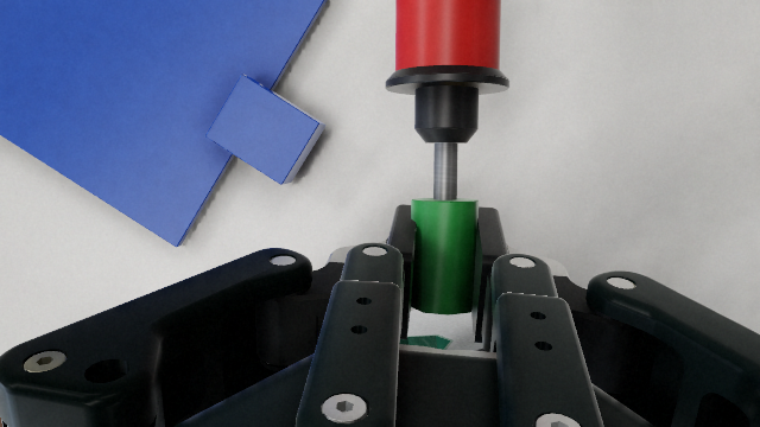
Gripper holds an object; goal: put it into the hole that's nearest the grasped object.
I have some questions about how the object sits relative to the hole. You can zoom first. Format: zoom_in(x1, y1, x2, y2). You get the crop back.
zoom_in(220, 70, 570, 420)
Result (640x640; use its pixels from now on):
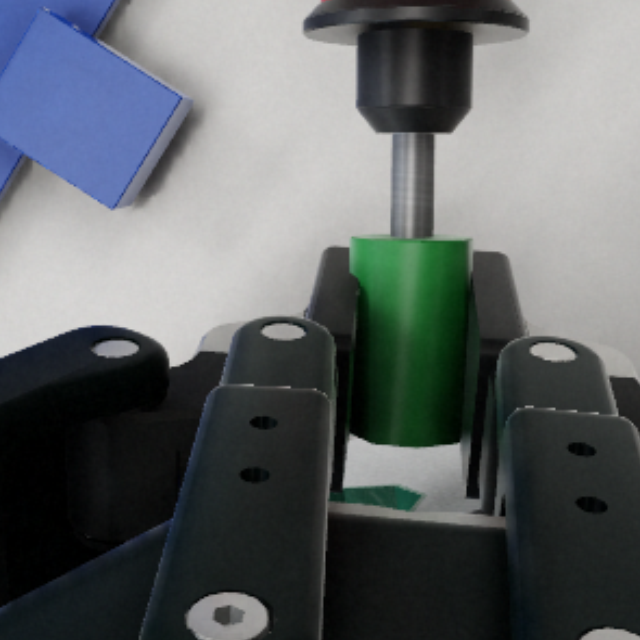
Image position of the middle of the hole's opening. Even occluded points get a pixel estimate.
(348, 507)
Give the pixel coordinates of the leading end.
(408, 433)
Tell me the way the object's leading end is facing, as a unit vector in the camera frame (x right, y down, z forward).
[-0.01, 1.00, 0.08]
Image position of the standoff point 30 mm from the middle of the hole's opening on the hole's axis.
(317, 306)
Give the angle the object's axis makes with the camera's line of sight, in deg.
77
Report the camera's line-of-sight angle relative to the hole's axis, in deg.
74
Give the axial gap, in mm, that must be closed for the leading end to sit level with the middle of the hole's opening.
10 mm
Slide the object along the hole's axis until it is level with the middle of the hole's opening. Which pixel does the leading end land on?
(420, 506)
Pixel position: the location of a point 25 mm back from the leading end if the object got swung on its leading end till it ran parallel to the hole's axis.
(382, 260)
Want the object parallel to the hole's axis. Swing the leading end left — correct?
no
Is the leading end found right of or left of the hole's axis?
right
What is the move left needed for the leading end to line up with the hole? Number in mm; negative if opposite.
+10
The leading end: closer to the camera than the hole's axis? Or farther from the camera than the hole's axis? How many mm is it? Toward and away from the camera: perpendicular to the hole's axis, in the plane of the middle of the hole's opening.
5 mm closer
